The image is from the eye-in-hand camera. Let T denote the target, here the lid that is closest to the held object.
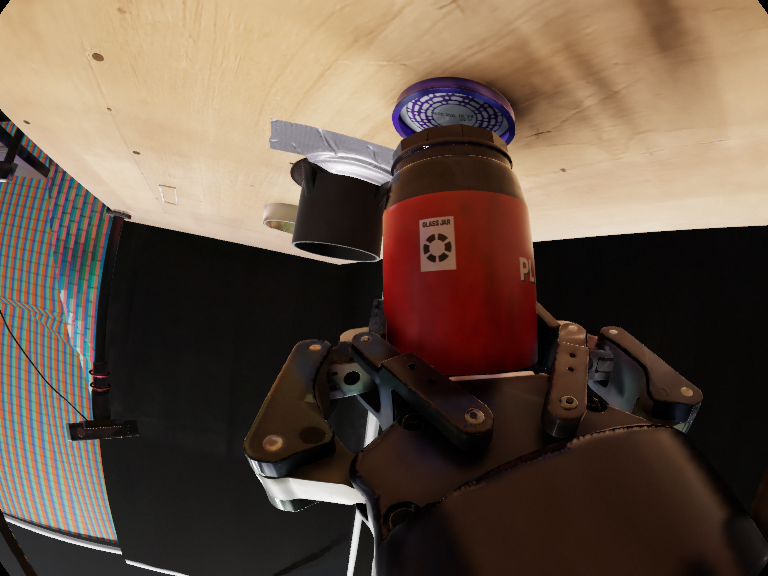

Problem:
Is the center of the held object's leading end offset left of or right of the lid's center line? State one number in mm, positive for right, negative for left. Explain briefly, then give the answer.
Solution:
Leading end at [450, 153], lid at [453, 127]
Gap along the axis ≈ 16.3 mm
Pushed straight in, it lands at [452, 128]
Its miss has a component of 0.7 px left
Scale that way ≈ 1.86 px/mm
Offset = 0.7 / 1.86 = 0.4 mm
So: -0.4
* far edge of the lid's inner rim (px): [450, 153]
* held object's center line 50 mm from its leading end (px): [457, 246]
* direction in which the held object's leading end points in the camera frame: [-0.02, -1.00, 0.09]
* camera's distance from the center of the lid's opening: 18.2 cm
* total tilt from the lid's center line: 10 degrees
